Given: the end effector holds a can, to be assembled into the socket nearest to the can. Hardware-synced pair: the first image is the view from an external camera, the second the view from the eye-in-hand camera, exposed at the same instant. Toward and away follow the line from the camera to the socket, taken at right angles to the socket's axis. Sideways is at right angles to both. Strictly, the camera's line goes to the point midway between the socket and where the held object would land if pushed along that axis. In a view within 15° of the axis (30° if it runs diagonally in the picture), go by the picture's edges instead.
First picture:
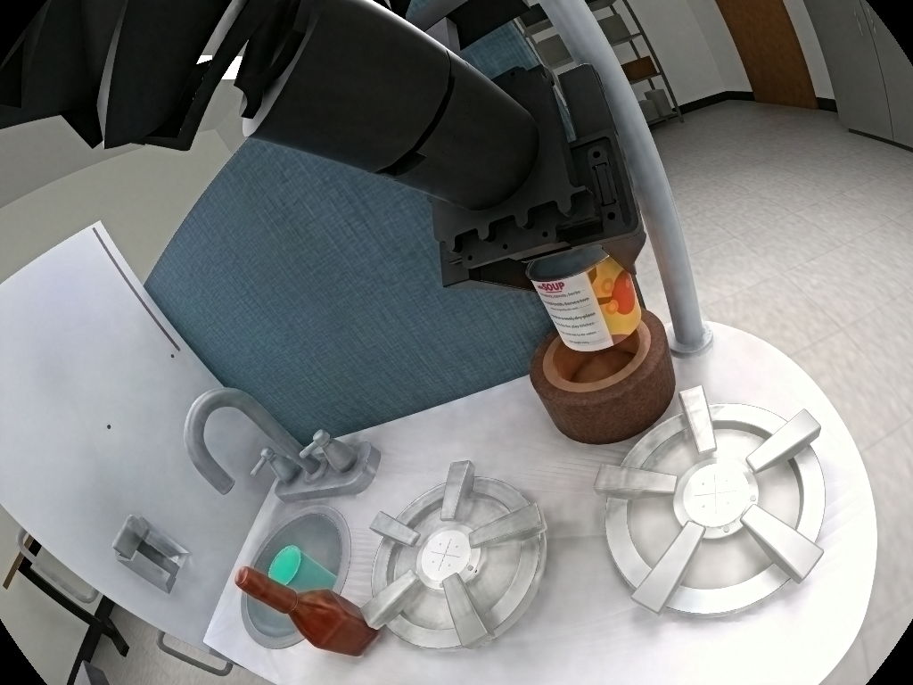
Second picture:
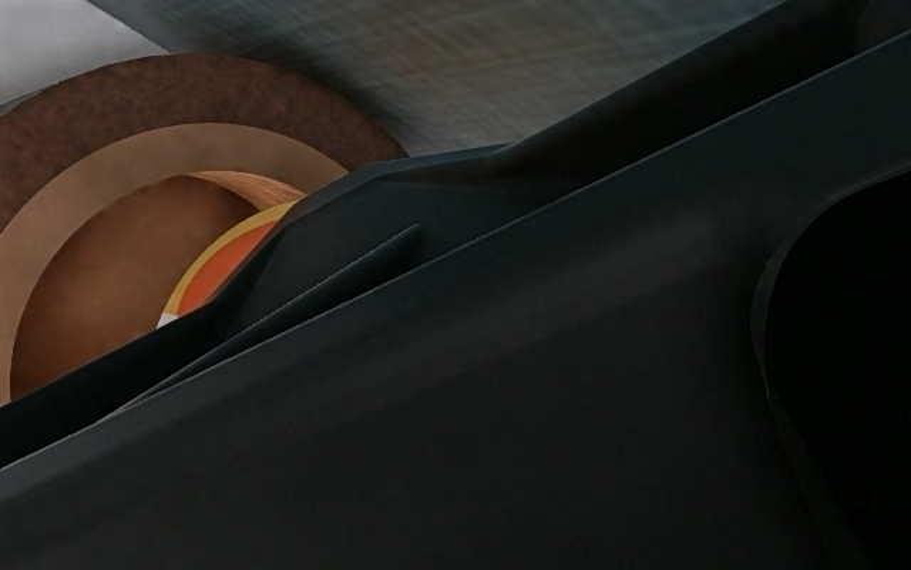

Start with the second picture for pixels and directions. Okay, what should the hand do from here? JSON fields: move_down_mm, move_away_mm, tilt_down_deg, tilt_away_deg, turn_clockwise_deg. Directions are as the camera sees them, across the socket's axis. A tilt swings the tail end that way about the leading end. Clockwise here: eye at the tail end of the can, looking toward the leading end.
{"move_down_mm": 4.5, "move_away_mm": -10.3, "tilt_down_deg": 1, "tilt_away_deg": 0, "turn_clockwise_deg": 0}
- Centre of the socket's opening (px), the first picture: (595, 348)
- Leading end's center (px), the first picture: (600, 322)
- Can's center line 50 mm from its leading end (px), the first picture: (575, 260)
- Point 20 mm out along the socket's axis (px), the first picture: (586, 326)
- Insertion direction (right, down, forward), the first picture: [0.50, 0.74, 0.45]
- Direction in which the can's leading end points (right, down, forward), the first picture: [0.50, 0.75, 0.43]
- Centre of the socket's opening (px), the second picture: (225, 369)
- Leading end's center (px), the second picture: (328, 381)
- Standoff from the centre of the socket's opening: 15.6 mm
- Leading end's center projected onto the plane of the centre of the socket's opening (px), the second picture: (286, 366)
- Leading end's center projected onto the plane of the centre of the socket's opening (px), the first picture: (607, 339)
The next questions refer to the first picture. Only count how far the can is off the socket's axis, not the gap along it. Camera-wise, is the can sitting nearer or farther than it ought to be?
farther
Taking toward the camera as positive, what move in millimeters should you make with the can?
4.4 mm
